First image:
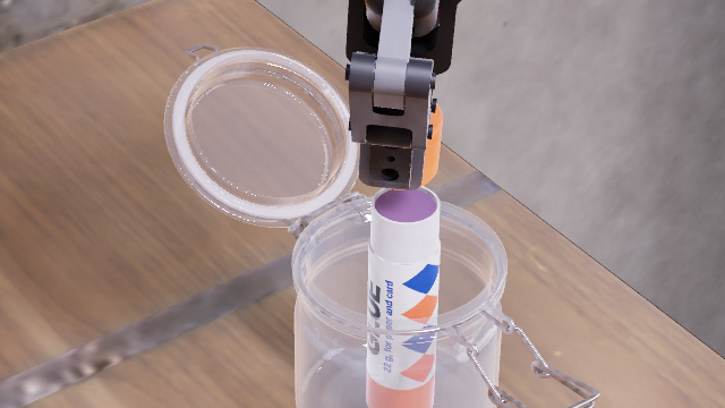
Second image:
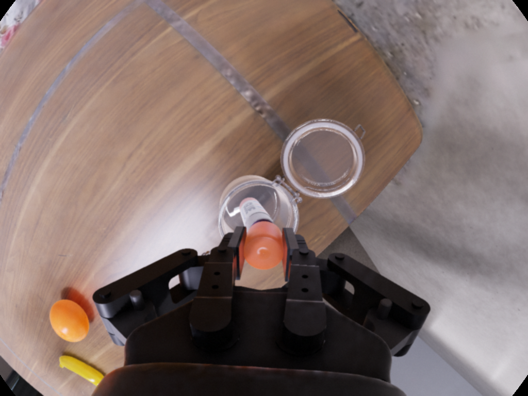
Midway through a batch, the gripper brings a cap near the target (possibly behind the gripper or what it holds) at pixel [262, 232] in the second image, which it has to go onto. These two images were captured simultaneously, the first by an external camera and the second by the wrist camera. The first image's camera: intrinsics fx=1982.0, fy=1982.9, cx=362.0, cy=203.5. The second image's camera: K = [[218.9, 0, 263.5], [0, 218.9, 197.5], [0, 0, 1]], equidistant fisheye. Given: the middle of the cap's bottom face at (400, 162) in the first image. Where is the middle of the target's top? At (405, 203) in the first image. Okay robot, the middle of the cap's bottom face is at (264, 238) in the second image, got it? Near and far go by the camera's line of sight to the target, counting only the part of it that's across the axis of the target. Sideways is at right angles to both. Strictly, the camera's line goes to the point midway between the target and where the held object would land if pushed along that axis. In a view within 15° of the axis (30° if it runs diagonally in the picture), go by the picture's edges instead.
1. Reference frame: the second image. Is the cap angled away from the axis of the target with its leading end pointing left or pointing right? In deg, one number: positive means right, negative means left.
12

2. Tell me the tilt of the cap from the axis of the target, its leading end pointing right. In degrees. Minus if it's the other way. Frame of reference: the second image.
12

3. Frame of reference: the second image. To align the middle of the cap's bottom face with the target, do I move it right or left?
right

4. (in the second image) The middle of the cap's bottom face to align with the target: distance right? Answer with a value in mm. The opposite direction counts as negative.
1

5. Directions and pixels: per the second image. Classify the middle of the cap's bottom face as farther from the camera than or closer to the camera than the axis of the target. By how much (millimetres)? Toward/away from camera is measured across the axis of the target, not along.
closer, 3 mm

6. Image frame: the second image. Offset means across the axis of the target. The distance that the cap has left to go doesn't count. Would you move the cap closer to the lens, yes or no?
No
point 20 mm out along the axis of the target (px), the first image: (406, 158)
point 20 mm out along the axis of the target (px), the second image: (267, 240)
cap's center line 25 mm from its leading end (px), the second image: (263, 253)
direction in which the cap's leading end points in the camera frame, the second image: [0.02, -0.23, 0.97]
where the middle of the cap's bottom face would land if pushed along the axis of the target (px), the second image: (260, 229)
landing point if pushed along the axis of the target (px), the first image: (399, 206)
